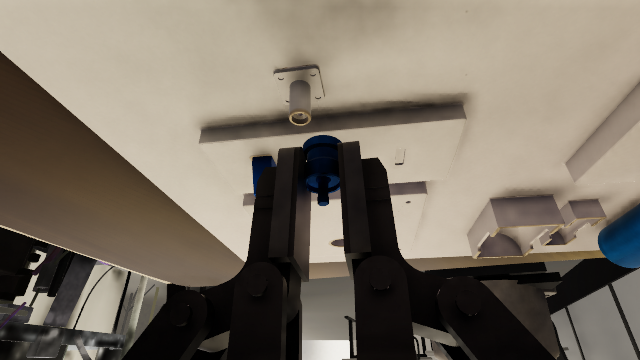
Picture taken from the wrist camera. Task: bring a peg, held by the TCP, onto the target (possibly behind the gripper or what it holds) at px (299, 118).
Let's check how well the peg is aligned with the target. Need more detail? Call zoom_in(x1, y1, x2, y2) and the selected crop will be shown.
zoom_in(230, 90, 370, 230)
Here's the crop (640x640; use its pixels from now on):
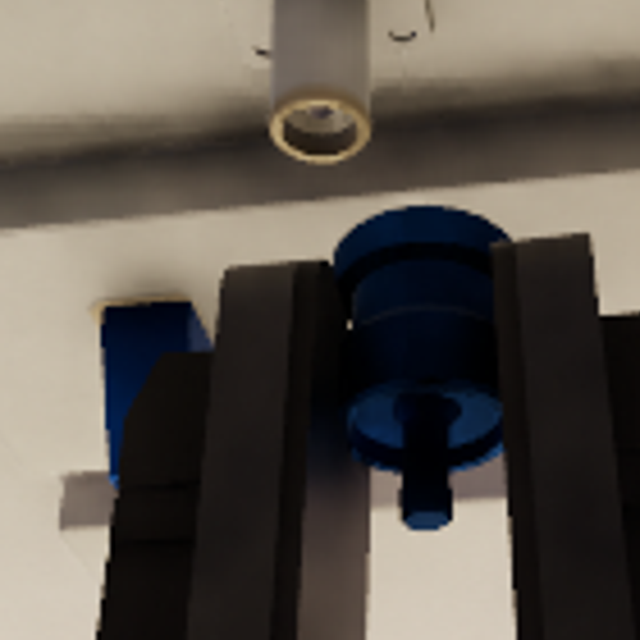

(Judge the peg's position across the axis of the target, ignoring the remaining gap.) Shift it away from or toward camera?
Away

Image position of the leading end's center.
(426, 257)

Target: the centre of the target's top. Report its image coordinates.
(319, 132)

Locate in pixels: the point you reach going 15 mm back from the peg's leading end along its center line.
(428, 432)

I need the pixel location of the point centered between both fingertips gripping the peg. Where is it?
(426, 405)

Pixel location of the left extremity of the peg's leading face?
(331, 256)

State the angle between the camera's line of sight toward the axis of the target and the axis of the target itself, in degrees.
50

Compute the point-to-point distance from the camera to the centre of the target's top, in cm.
12.8 cm

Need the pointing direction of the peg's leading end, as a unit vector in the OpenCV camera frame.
[0.00, -0.87, 0.50]

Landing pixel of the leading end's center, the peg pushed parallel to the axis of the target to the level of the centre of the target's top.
(424, 117)

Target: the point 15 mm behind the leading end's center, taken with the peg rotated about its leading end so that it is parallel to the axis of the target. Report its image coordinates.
(428, 433)
